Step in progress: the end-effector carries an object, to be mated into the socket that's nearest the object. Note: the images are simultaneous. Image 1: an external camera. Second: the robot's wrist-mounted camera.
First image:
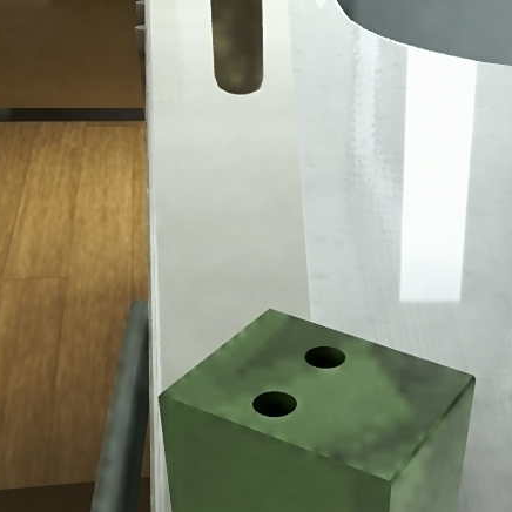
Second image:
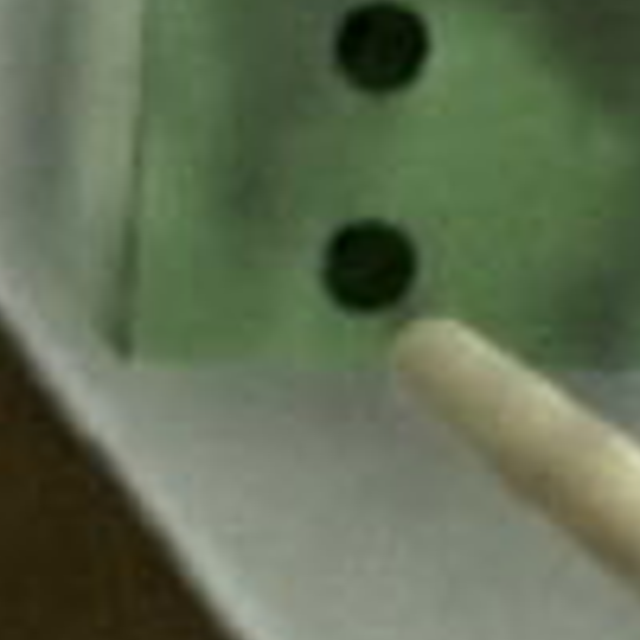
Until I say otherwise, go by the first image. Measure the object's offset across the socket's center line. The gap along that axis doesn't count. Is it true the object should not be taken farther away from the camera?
Yes
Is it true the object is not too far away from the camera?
No
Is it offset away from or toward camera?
Away
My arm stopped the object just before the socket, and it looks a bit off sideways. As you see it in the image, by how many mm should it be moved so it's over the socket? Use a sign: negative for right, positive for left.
-3.4 mm
